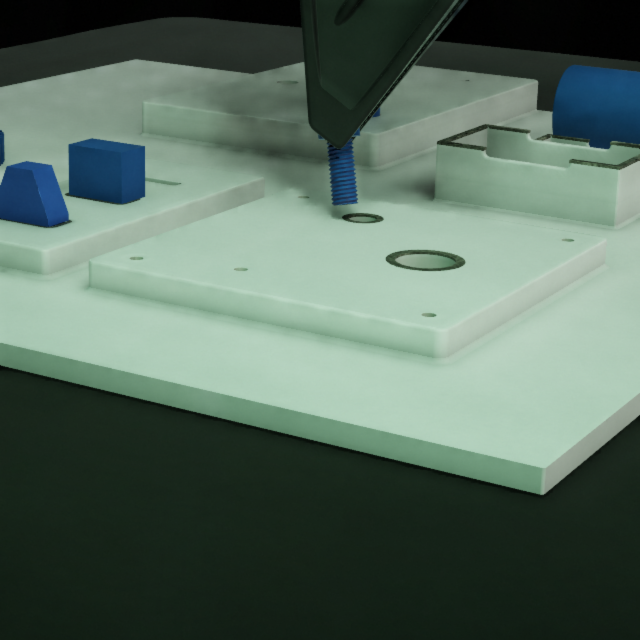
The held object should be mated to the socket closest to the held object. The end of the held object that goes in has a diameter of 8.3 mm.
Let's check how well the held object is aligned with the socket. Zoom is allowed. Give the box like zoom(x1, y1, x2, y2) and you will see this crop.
zoom(280, 140, 390, 250)
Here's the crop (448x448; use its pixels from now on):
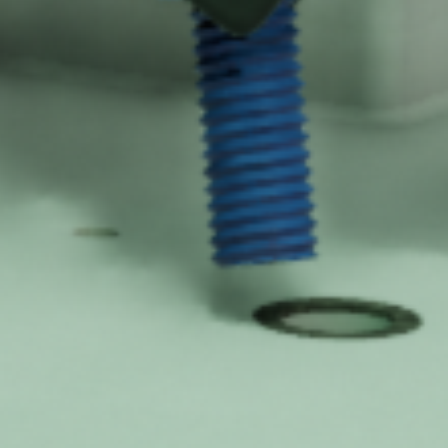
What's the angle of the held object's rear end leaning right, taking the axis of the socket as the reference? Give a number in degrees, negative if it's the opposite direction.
-8
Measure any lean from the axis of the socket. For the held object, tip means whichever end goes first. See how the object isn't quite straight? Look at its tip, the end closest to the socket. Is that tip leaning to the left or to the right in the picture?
Right
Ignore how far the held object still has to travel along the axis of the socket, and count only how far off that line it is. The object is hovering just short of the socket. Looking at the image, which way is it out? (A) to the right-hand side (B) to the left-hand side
B
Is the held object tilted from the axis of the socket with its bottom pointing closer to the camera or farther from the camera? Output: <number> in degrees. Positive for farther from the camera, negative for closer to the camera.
-14
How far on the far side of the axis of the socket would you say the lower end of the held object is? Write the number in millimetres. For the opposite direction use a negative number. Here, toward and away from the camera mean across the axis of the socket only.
-2
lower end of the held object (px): [265, 263]
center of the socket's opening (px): [337, 318]
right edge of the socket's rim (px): [397, 320]
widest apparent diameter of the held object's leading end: 110 px
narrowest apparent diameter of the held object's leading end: 1 px
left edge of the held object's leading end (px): [210, 269]
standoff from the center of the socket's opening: 4 mm
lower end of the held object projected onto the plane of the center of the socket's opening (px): [264, 320]
